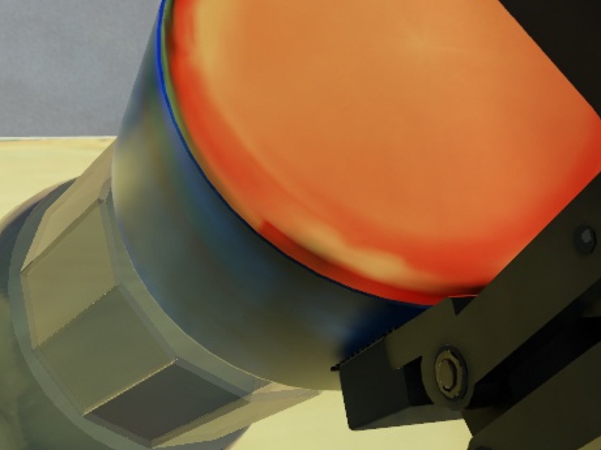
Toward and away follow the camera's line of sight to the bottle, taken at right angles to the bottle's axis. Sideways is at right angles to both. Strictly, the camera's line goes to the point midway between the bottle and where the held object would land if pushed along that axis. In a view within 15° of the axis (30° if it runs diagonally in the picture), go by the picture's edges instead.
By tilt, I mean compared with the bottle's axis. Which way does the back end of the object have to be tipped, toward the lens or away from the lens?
Away from the lens
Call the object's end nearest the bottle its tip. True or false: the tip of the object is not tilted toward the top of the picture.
True
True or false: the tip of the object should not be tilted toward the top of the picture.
False
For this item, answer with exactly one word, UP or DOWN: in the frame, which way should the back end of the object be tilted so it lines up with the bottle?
DOWN
